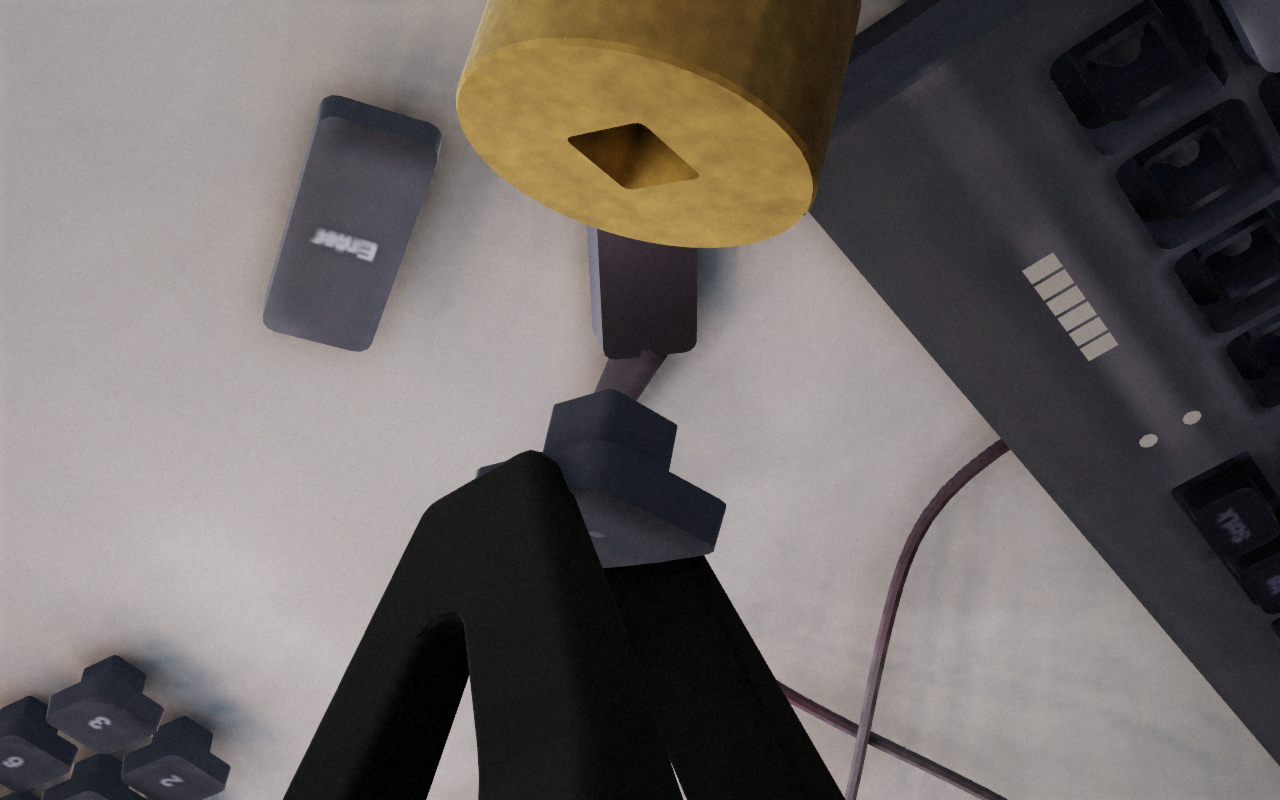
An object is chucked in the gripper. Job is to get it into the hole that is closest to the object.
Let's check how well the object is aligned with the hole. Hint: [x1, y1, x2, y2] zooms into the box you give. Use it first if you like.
[300, 0, 970, 670]
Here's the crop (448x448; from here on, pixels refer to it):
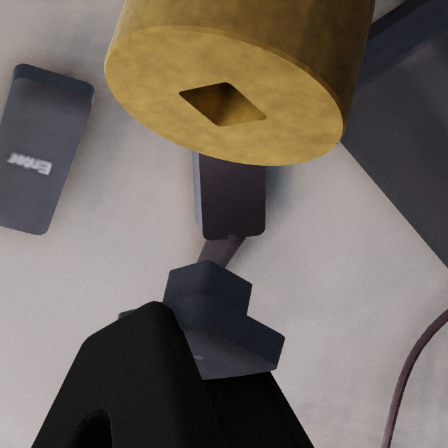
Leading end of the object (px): (210, 278)
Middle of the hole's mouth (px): (222, 105)
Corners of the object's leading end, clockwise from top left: (166, 271), (209, 259), (255, 285), (212, 296)
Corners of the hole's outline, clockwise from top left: (176, 92), (227, 81), (269, 118), (218, 127)
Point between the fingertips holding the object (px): (175, 347)
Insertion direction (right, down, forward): [0.25, -0.91, 0.33]
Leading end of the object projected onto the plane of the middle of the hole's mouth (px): (253, 125)

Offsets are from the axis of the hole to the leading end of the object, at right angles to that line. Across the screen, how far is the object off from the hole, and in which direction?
4.9 mm to the right

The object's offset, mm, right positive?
4.9 mm

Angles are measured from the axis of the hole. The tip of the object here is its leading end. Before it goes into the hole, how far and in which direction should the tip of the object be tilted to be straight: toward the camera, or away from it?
5° toward the camera

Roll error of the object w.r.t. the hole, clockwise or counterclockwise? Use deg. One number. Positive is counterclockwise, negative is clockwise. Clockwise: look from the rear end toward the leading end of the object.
8

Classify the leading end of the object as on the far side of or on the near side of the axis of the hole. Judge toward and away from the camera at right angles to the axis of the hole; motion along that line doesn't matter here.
Far side

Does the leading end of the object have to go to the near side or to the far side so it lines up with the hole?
Near side

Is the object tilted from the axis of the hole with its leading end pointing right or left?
Left

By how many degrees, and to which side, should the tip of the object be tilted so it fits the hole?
3° to the right

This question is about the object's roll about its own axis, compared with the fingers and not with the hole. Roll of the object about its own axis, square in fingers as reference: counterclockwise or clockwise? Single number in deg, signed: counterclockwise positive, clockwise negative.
2
